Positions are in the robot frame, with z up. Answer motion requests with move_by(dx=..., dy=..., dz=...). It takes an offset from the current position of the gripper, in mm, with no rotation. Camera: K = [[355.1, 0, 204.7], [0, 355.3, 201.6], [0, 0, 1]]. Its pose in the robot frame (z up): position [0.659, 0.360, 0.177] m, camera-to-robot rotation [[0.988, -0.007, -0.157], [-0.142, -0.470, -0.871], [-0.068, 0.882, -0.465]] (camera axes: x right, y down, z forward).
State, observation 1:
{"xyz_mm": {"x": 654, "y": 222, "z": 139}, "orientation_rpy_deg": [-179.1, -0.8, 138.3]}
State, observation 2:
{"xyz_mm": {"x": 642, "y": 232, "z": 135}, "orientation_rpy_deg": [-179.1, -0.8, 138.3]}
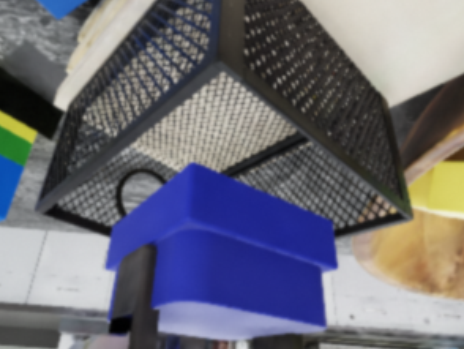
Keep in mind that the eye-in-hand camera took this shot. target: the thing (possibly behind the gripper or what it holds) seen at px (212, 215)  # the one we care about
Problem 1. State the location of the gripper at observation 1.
{"x": 654, "y": 222, "z": 139}
